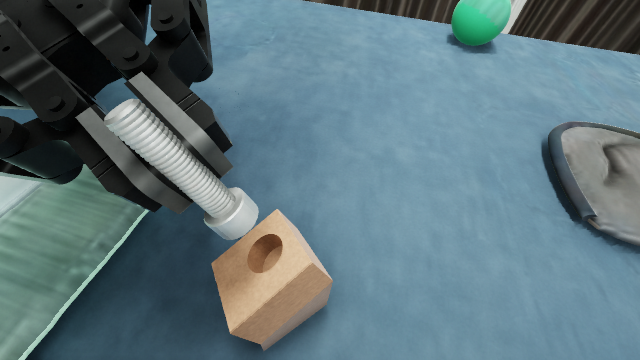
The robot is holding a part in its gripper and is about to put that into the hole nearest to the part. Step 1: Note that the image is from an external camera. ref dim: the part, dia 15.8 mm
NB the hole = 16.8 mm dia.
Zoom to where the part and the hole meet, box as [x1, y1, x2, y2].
[80, 60, 360, 340]
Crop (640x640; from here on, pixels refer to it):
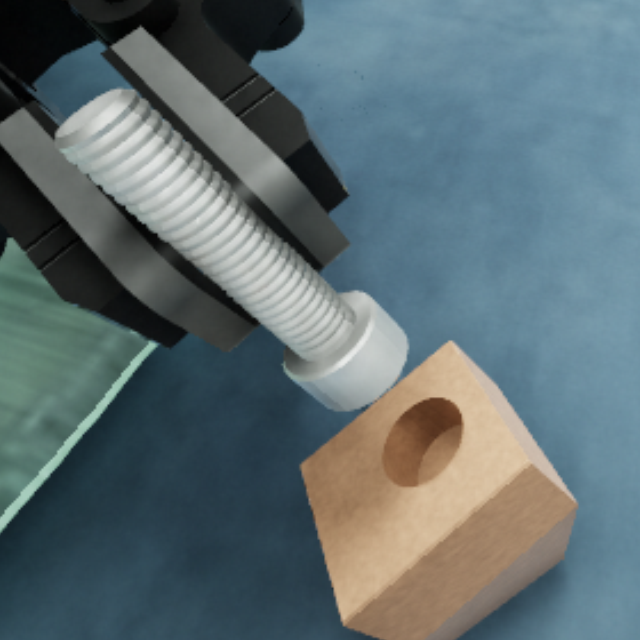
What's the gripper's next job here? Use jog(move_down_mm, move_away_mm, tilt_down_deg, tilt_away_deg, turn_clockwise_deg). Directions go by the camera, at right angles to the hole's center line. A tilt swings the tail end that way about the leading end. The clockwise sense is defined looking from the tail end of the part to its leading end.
jog(3.6, 1.5, 3, 1, 0)
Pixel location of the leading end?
(367, 369)
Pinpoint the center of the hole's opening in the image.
(422, 440)
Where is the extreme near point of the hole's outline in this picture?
(450, 462)
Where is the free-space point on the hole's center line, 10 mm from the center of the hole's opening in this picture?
(388, 415)
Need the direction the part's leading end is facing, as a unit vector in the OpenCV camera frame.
[0.39, 0.64, 0.67]
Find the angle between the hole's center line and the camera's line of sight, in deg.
45°
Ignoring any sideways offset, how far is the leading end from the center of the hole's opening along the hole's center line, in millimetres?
20.8 mm
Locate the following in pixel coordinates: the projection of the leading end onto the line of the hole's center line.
(346, 384)
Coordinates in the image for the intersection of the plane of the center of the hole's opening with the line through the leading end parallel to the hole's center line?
(440, 427)
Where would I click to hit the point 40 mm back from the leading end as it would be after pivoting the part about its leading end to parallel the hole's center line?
(145, 192)
